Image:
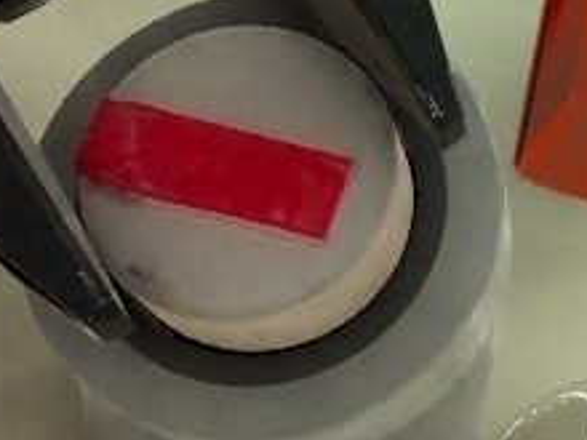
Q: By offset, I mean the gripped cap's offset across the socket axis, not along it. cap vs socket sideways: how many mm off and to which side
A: 1.3 mm, right
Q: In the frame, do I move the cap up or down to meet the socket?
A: up
